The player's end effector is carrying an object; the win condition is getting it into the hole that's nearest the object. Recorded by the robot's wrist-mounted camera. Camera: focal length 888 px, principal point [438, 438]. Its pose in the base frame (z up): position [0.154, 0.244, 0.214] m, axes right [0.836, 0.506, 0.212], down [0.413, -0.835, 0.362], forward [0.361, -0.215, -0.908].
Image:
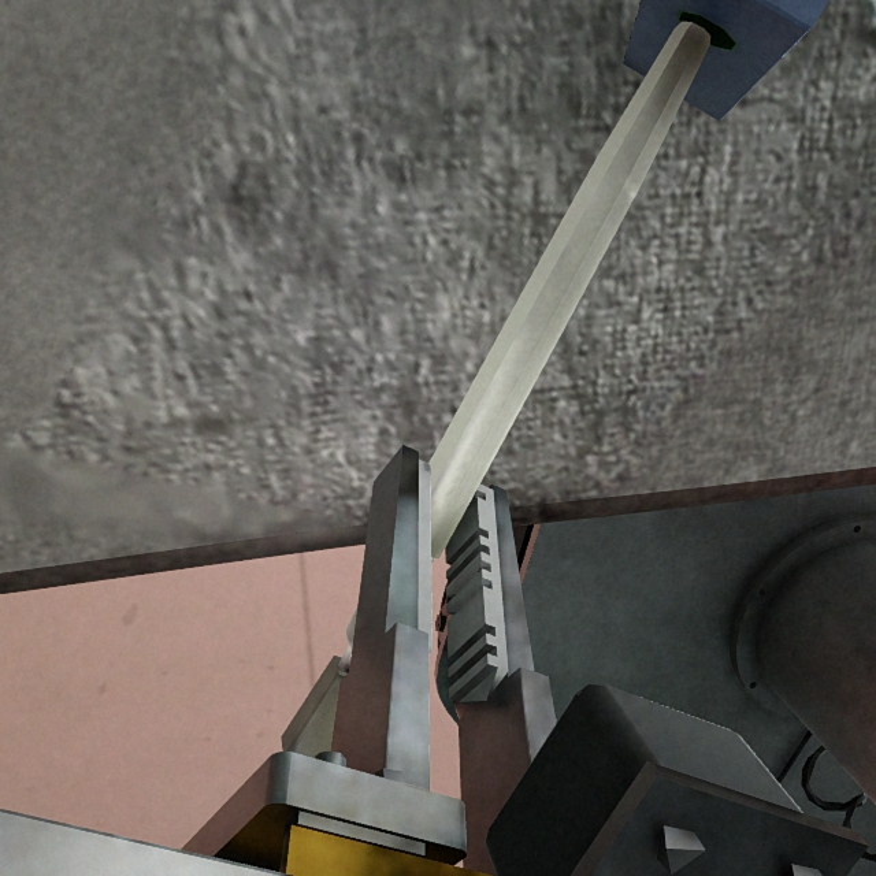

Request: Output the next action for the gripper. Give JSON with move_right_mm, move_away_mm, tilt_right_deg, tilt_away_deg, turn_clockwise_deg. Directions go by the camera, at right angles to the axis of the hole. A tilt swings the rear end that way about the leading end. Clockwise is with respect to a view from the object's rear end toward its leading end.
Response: {"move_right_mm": 1.8, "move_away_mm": -0.2, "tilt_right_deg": -3, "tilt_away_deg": 2, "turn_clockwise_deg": 0}

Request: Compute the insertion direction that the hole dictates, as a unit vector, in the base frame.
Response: [0.00, 1.00, 0.00]

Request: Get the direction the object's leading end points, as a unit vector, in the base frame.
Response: [-0.03, 1.00, -0.06]

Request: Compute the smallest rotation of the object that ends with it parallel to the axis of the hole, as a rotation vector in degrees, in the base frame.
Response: [3, 0, -2]

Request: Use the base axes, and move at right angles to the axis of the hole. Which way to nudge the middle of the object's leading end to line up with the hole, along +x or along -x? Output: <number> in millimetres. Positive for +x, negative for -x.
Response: 2

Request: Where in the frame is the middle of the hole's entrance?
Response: [706, 31]

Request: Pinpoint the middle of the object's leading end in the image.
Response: [695, 30]

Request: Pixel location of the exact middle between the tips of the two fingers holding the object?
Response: [440, 489]

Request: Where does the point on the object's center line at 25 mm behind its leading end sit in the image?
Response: [625, 159]

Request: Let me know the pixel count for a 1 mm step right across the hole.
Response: 5.6

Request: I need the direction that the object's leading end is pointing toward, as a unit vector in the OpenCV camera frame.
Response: [0.46, -0.87, -0.18]

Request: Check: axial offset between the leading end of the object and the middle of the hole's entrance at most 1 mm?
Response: yes

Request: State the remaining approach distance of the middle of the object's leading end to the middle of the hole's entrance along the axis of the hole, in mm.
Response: 1 mm

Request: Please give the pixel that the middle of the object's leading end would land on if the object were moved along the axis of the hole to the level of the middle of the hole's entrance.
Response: [698, 26]

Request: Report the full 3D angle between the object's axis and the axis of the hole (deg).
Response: 4
